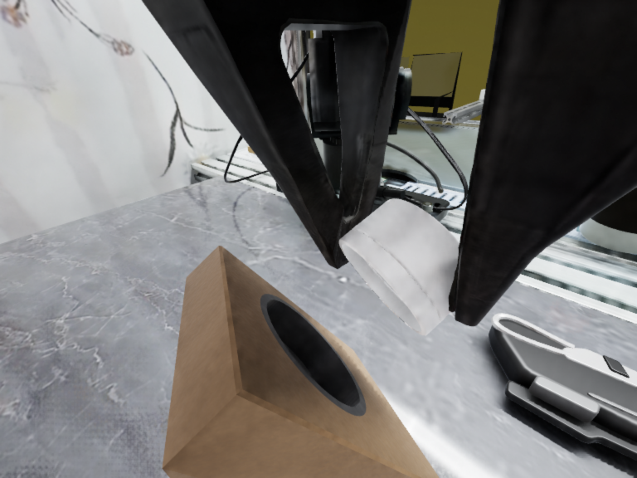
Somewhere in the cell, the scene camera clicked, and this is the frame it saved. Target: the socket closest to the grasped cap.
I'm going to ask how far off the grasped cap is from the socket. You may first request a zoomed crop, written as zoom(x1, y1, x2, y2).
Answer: zoom(160, 190, 440, 470)
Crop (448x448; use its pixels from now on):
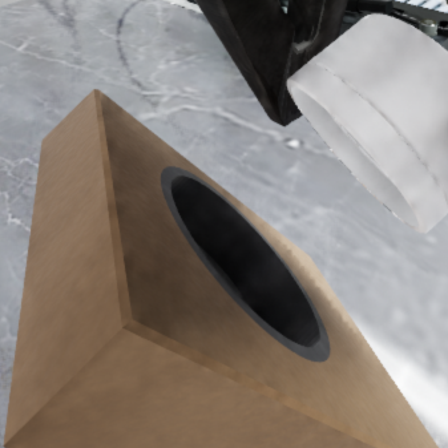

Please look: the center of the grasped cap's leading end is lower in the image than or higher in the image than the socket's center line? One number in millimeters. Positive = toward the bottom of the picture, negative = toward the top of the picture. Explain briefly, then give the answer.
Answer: Leading end at [349, 154], socket at [245, 252]
Gap along the axis ≈ 23.1 mm
Pushed straight in, it lands at [246, 257]
Its miss has a component of 4.4 px toward the bottom of the picture
Scale that way ≈ 6.45 px/mm
Offset = 4.4 / 6.45 = 0.7 mm
So: 0.7

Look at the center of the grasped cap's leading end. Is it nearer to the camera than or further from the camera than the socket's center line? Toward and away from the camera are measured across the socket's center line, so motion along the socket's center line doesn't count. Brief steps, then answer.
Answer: Leading end at [349, 154], socket at [245, 252]
Gap along the axis ≈ 23.1 mm
Pushed straight in, it lands at [246, 257]
Its miss has a component of 3.5 px nearer to the camera
Scale that way ≈ 1.64 px/mm
Offset = 3.5 / 1.64 = 2.1 mm
So: Nearer

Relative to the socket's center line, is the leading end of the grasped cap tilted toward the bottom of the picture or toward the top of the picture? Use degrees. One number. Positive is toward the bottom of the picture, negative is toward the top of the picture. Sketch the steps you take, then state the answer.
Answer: Leading end at [349, 154]
10 mm back along its center line: [395, 114]
If it were straight, that would be at [394, 110]
The difference has a component of 3.7 px toward the bottom of the picture
At about 6.48 px/mm, that's 3.7 / 6.48 = 0.6 mm
Its rear end leans asin(0.6 / 10) = 3° that way, so its leading end points toward the top of the picture
So: -3

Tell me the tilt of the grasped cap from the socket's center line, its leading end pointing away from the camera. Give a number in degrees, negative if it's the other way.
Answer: -5

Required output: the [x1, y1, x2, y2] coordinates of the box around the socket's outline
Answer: [171, 175, 320, 347]

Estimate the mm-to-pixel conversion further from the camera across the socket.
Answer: 1.6

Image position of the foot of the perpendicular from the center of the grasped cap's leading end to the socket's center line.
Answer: [346, 152]
